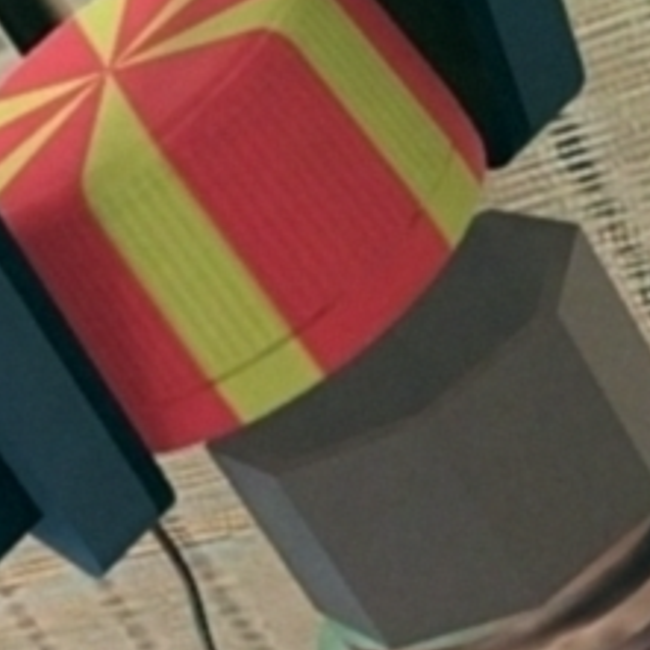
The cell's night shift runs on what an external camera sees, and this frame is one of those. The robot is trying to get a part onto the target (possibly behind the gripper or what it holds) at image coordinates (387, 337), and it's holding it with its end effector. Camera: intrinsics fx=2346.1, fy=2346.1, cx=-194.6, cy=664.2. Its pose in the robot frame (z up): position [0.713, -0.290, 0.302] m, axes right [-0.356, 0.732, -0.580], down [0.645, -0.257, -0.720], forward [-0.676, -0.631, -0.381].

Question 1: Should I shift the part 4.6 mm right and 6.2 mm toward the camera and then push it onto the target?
Not yet. Tilt the part's tail end 3° right and 4° away from the camera, pivoting on its lower end. Then make that move, and slide it straight on.

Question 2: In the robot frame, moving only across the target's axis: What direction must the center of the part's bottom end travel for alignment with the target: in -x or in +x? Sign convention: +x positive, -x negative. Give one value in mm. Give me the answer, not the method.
3.5

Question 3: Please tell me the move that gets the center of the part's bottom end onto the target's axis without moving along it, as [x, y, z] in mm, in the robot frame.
[3.5, 6.9, 0.0]

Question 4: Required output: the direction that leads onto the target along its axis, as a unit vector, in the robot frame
[0.00, 0.00, -1.00]

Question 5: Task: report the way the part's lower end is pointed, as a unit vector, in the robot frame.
[-0.08, 0.02, -1.00]

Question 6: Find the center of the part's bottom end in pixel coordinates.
(265, 283)

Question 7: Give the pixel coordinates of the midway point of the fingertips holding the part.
(213, 225)

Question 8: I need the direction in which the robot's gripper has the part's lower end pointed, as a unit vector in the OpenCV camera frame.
[0.62, 0.66, 0.43]

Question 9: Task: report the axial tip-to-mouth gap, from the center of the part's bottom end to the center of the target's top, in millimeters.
5.1 mm

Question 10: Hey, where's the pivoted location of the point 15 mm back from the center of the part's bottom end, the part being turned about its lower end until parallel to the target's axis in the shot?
(143, 95)

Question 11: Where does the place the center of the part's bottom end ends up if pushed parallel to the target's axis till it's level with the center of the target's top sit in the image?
(304, 344)
